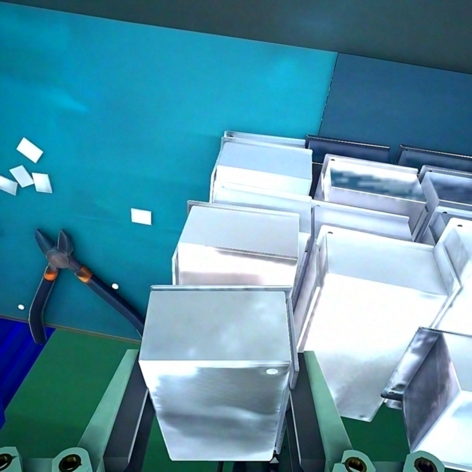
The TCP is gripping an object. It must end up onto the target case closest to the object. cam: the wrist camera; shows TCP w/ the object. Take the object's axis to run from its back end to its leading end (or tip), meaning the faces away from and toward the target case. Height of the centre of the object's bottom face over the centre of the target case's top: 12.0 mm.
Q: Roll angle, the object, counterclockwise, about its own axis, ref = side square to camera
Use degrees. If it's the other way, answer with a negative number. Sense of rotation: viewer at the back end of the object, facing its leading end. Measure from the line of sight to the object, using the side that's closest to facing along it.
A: +2
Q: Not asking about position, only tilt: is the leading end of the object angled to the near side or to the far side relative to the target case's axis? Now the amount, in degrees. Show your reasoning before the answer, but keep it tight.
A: If it were straight, the object would be seen about 53° from end-on
It's seen about 61° from end-on
Its back end leans 61 - 53 = 8° to the far side, so its leading end points to the near side
So: 8° to the near side
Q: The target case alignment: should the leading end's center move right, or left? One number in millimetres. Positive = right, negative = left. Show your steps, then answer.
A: Leading end at [223, 355], target case at [227, 331]
Gap along the axis ≈ 12.0 mm
Pushed straight on, it lands at [227, 334]
Its miss has a component of 1.3 px right
Scale that way ≈ 2.05 px/mm
Offset = 1.3 / 2.05 = 0.6 mm
So: -0.6
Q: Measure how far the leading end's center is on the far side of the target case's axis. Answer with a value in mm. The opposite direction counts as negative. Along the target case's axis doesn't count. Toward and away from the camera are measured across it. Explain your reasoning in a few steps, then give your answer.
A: Leading end at [223, 355], target case at [227, 331]
Gap along the axis ≈ 12.0 mm
Pushed straight on, it lands at [227, 334]
Its miss has a component of 3.3 px to the far side
Scale that way ≈ 1.34 px/mm
Offset = 3.3 / 1.34 = 2.5 mm
So: +2.5
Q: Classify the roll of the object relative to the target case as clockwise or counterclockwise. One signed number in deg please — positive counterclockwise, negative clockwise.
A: +2
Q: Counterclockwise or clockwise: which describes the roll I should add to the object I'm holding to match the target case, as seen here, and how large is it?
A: Clockwise, 2°.
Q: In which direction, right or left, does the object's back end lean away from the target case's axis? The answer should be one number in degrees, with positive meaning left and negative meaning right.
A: -9
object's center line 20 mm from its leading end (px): [222, 397]
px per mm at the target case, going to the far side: 1.4
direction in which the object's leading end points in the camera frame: [0.00, -0.72, 0.70]
